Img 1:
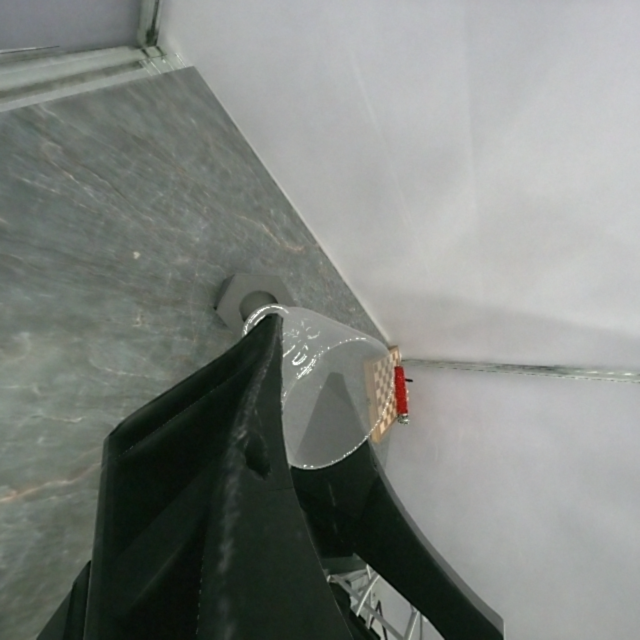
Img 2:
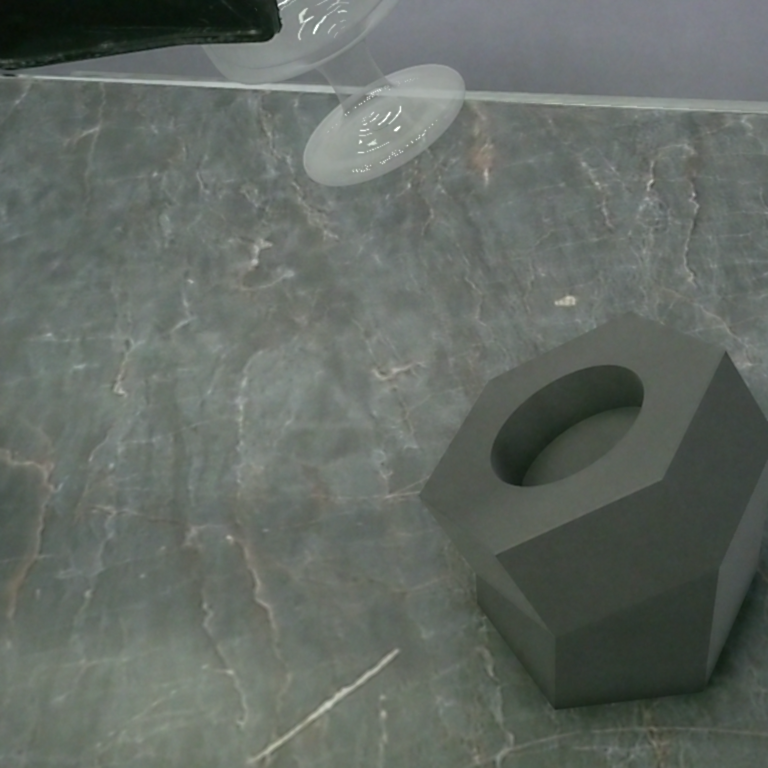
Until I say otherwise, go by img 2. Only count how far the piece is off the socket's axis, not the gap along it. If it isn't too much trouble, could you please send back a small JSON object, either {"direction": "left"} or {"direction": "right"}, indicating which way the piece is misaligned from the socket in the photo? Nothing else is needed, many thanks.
{"direction": "right"}

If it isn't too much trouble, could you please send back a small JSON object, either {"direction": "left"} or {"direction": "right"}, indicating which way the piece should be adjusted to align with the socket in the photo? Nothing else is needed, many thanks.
{"direction": "left"}

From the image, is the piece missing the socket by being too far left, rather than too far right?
No

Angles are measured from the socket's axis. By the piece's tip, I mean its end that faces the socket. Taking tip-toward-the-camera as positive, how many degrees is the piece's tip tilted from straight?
-6 degrees

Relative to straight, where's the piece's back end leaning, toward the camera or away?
It's leaning toward the camera.

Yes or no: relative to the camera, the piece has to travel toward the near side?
Yes

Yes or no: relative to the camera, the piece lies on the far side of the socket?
Yes

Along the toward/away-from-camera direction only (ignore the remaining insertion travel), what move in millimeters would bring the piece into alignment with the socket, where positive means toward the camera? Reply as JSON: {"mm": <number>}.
{"mm": 5}

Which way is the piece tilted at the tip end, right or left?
Left

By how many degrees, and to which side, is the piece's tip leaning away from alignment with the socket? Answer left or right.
2 degrees, left

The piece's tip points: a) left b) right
a
